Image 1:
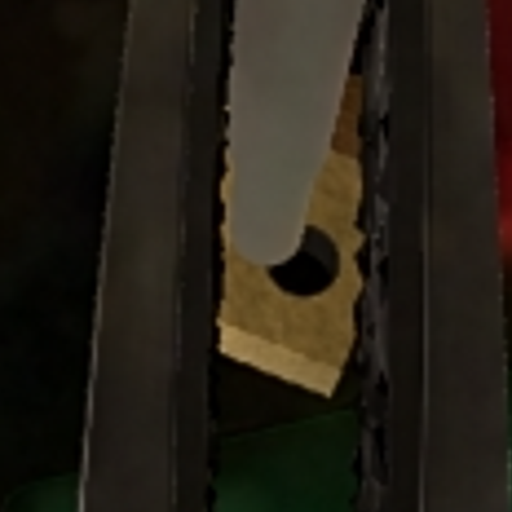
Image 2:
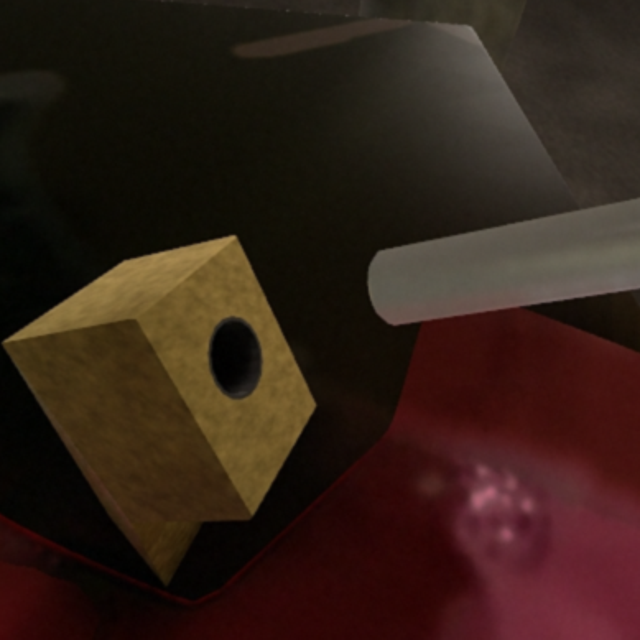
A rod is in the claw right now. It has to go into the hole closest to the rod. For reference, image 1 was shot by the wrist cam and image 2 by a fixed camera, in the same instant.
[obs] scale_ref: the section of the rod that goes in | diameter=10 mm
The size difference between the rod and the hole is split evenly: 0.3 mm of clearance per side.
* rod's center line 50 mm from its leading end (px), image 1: (283, 103)
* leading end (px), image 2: (381, 288)
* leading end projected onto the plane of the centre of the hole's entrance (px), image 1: (260, 272)
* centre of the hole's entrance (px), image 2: (237, 357)
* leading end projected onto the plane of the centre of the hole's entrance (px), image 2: (243, 312)
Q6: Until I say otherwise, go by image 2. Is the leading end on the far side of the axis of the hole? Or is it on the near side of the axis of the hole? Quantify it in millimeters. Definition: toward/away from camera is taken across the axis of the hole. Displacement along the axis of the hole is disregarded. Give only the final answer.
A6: far side, 2.7 mm
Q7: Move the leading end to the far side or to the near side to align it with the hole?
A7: near side
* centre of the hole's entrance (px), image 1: (302, 261)
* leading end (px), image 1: (265, 232)
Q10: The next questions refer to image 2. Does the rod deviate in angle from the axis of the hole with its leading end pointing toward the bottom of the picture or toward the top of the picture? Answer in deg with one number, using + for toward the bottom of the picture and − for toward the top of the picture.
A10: 0
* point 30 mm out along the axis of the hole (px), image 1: (316, 203)
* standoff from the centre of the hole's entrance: 22.2 mm
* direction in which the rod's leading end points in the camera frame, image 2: [-0.92, 0.16, 0.35]
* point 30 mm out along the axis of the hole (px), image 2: (438, 328)
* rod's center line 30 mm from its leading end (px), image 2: (621, 246)
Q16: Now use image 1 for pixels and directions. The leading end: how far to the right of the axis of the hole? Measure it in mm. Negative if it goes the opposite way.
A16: -6.4
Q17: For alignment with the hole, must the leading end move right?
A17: yes
